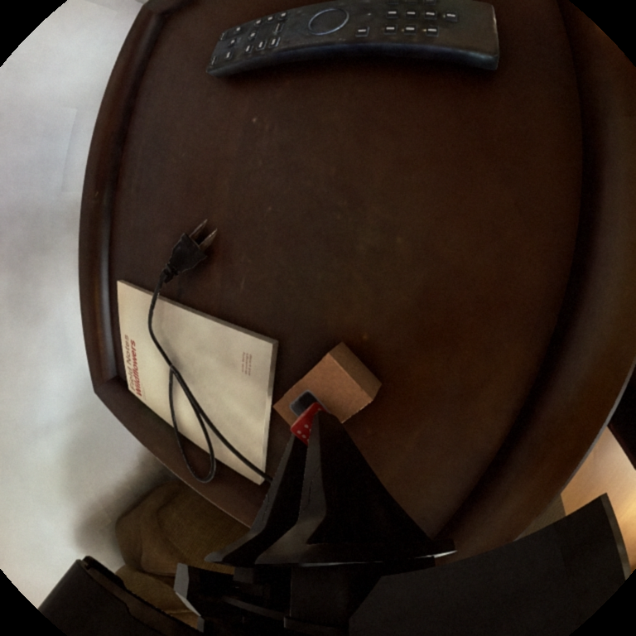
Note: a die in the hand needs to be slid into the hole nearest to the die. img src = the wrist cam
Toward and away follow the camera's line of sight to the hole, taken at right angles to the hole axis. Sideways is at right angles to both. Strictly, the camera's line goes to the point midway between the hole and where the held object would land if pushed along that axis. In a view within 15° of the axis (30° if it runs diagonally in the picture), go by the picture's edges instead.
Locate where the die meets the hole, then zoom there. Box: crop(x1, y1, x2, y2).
crop(260, 330, 390, 460)
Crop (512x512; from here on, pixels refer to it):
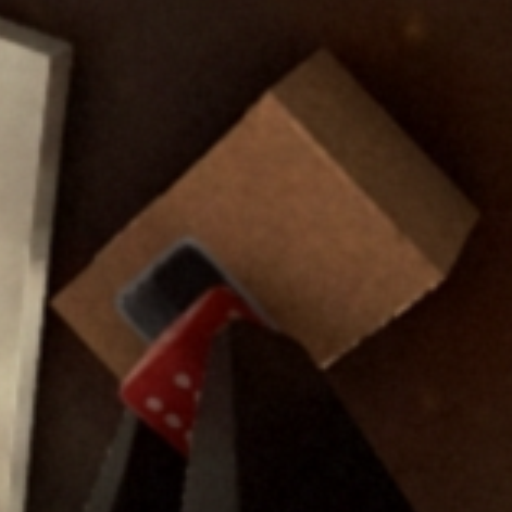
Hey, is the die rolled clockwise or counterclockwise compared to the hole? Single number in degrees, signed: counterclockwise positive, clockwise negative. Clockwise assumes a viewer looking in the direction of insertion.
2.1
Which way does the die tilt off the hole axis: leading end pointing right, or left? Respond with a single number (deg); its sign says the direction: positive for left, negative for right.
4.6
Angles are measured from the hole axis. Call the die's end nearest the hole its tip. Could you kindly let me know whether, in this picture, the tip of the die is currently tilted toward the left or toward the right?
The tip is tilted toward the left.
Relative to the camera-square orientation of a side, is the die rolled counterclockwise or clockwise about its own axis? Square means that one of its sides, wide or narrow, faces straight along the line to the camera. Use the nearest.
Clockwise
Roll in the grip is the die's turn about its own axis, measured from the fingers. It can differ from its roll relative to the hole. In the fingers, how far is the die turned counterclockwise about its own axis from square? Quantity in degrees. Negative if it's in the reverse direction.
1.7
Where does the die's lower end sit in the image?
x=231, y=343
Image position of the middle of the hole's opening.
x=195, y=319
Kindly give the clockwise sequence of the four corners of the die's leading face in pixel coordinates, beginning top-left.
x=159, y=333, x=222, y=277, x=307, y=353, x=240, y=405
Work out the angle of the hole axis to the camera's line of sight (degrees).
40.9
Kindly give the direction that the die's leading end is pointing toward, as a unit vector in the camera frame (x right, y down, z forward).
[0.36, -0.26, 0.89]
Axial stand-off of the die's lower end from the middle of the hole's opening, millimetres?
2 mm
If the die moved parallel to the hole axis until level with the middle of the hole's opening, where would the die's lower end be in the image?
x=237, y=337
